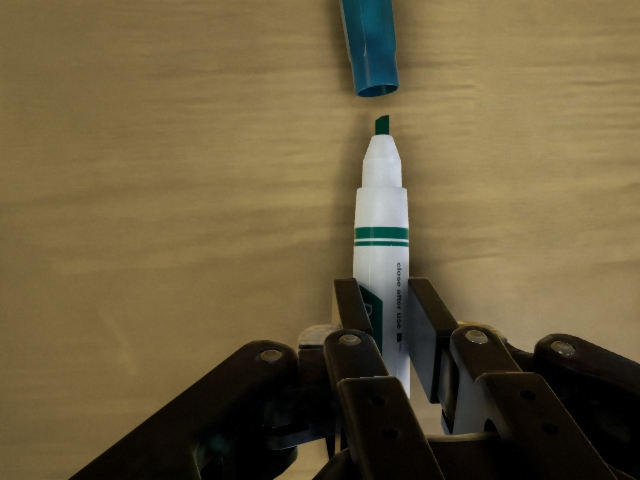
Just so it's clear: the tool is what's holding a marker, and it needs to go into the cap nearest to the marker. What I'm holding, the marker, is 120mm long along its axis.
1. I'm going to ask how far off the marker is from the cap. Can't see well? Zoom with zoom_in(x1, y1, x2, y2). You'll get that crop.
zoom_in(310, 30, 490, 210)
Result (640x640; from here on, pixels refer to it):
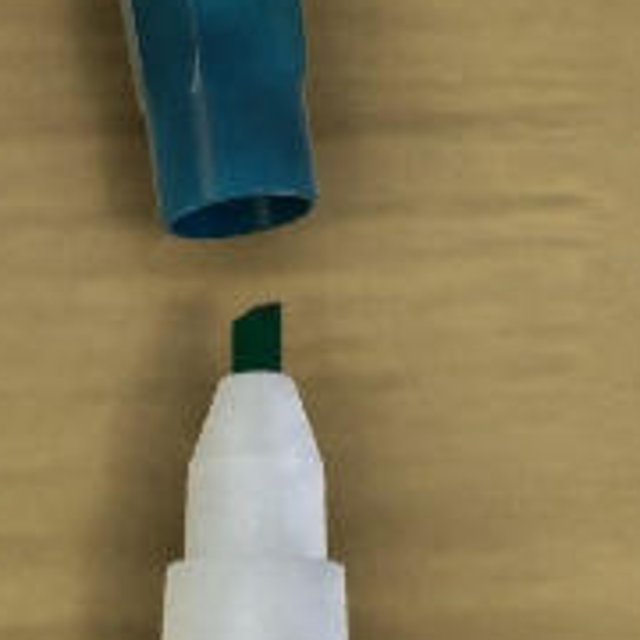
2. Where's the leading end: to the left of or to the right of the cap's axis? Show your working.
Leading end at [261, 299], cap at [240, 216]
Gap along the axis ≈ 8.4 mm
Pushed straight in, it lands at [249, 207]
Its miss has a component of 10.1 px to the right
Scale that way ≈ 11.12 px/mm
Offset = 10.1 / 11.12 = 0.9 mm
Final answer: right
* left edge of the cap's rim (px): [169, 228]
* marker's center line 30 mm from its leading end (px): [258, 630]
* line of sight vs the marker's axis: 74°
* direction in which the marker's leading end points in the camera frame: [0.02, -1.00, 0.06]
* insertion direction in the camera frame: [-0.13, -0.99, 0.01]
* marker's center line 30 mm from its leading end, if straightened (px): [306, 629]
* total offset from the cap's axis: 2.7 mm
